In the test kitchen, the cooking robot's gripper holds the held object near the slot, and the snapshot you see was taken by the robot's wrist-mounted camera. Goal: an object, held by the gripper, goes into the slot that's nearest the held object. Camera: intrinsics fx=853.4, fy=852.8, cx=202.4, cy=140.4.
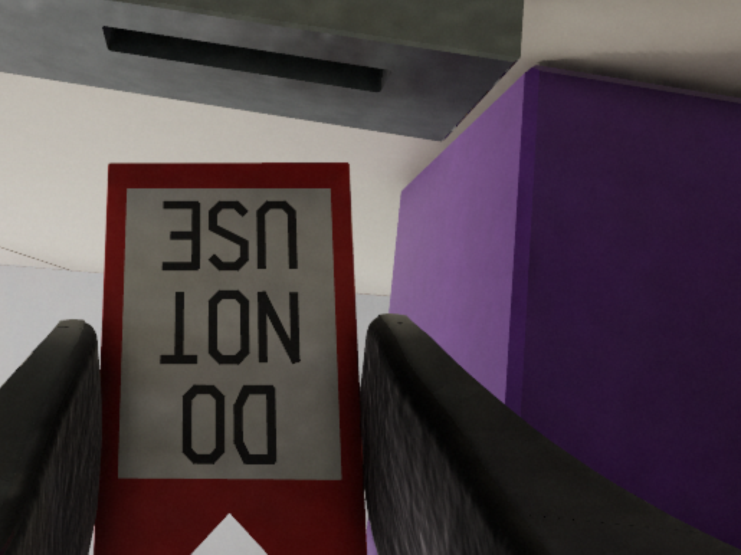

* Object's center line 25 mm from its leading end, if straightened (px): [201, 332]
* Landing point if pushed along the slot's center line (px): [239, 95]
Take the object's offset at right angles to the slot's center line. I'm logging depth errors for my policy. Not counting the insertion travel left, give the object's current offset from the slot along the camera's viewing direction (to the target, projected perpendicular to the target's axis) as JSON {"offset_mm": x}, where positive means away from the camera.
{"offset_mm": 14.5}
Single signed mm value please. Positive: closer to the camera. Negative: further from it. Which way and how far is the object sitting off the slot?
-14.5
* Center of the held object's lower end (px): [228, 166]
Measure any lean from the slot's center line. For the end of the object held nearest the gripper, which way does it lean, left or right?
right
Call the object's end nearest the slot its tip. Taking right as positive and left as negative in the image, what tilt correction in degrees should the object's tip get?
9.2°
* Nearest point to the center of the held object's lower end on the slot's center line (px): [231, 138]
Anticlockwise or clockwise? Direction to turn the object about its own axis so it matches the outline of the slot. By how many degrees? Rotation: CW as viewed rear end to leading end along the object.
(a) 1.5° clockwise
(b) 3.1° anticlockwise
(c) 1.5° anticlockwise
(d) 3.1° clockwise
a
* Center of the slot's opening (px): [244, 60]
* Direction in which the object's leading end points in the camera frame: [0.01, -0.96, 0.28]
